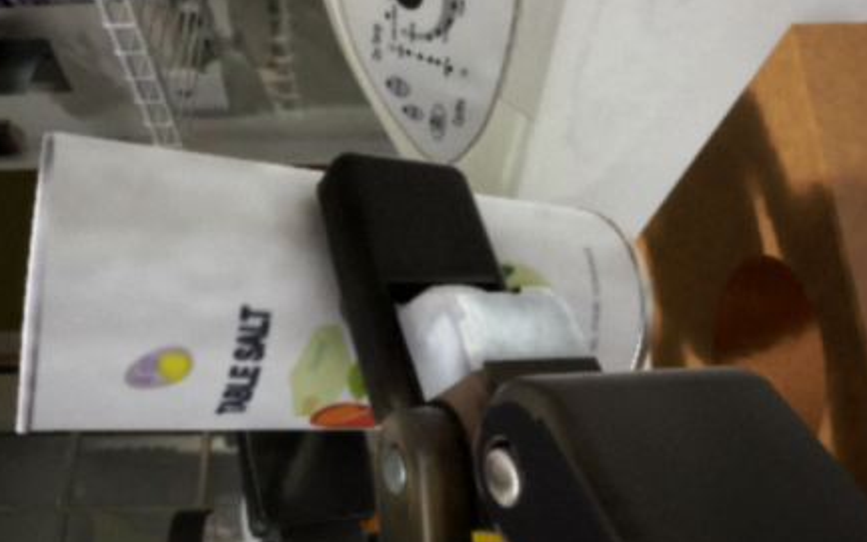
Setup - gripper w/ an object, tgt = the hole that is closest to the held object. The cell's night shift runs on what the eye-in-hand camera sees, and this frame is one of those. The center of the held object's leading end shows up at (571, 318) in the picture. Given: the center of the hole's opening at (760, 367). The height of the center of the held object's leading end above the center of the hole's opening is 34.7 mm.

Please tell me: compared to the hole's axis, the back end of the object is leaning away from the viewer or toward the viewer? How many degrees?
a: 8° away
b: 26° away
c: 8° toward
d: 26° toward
d
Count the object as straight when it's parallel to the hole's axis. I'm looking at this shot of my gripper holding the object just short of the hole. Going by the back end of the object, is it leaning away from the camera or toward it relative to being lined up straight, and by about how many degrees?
Toward the camera, 26°
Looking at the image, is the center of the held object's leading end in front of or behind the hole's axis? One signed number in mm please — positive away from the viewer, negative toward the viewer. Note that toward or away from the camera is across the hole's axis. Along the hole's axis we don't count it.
-1
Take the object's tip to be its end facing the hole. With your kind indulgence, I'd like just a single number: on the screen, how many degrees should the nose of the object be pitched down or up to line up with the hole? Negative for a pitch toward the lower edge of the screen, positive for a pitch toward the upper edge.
+4°
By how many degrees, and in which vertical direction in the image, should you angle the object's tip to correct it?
4° up
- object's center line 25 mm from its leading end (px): (454, 308)
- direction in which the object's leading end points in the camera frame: [0.91, 0.09, 0.42]
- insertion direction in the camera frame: [1.00, -0.01, -0.02]
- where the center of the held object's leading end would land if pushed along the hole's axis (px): (760, 317)
